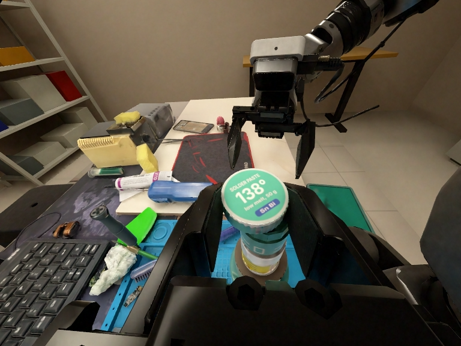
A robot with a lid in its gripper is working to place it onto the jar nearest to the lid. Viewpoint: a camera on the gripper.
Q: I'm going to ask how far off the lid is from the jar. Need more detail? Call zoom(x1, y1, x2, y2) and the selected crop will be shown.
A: zoom(190, 140, 340, 290)
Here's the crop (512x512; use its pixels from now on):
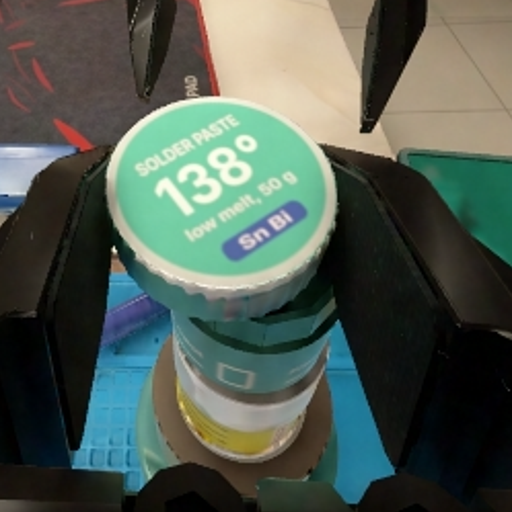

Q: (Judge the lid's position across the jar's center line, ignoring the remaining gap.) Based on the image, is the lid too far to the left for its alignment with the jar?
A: Yes

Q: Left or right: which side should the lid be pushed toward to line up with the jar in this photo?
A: right

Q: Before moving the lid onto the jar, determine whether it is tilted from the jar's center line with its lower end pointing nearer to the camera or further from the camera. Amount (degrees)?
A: 5 degrees further

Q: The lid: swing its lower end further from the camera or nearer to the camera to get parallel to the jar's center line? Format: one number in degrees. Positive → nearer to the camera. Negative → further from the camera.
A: 5

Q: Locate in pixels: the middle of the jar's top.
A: [258, 238]

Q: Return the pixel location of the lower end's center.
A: [215, 216]

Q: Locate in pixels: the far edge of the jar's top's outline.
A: [263, 171]

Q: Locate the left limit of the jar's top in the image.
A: [171, 225]

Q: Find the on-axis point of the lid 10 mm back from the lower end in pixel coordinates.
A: [217, 185]

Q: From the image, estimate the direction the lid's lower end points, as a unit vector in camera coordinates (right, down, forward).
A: [0.07, 0.66, 0.74]
